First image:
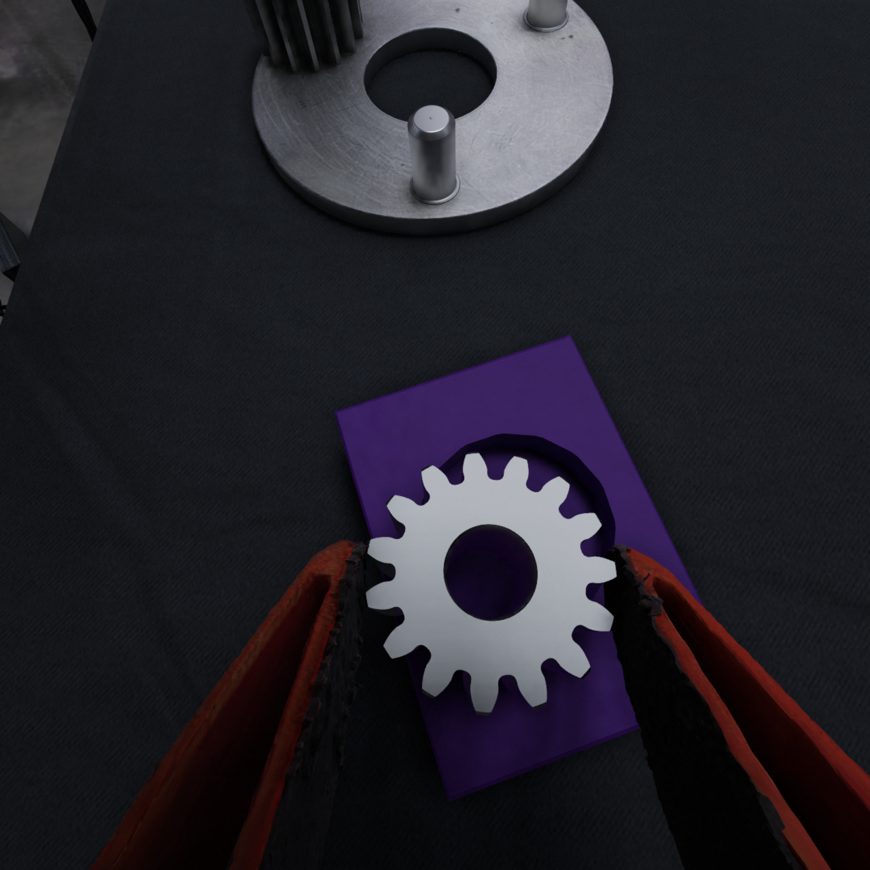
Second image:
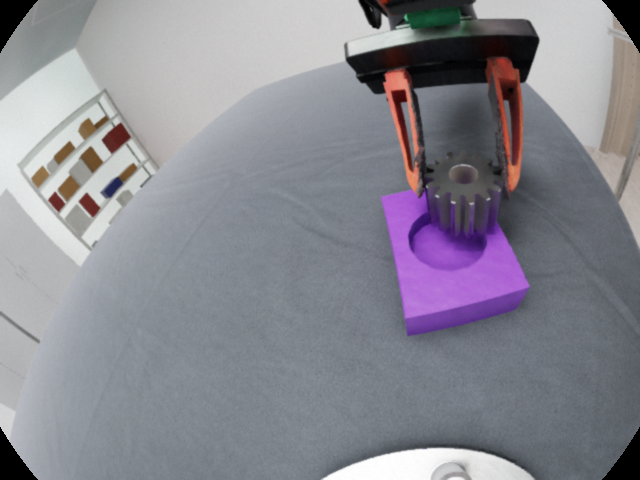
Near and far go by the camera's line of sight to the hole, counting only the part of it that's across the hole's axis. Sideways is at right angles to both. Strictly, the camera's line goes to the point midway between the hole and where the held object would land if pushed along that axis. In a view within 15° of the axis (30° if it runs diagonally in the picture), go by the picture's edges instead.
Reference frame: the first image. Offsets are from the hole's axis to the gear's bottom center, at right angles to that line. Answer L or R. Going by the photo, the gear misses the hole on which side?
L

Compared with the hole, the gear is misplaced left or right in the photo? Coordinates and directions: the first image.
Left

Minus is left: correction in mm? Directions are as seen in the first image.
9.3 mm

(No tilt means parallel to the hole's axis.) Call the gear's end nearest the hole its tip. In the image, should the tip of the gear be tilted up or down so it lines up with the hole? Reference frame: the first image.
up

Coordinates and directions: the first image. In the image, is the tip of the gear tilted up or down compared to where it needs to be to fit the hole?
down

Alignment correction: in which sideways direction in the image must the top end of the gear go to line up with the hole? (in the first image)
Left

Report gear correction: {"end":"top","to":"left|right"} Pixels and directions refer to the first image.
{"end":"top","to":"left"}

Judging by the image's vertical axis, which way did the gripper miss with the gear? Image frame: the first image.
Down

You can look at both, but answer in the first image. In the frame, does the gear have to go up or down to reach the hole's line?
It has to go up in the frame.
